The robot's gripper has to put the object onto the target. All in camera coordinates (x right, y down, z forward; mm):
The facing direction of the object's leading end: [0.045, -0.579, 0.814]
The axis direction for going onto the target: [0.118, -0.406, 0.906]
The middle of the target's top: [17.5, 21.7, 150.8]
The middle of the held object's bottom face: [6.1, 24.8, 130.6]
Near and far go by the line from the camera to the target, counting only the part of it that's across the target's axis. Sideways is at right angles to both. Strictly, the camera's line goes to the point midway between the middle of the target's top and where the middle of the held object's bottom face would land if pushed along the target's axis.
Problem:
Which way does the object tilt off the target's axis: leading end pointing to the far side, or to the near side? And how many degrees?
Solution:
11° to the near side
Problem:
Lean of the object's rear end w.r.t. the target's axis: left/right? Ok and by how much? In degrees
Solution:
4° right
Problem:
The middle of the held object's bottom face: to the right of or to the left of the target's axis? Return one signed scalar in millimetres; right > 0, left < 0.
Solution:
-9
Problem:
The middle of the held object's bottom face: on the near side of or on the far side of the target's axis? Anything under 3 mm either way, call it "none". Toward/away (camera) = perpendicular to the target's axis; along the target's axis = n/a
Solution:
near side
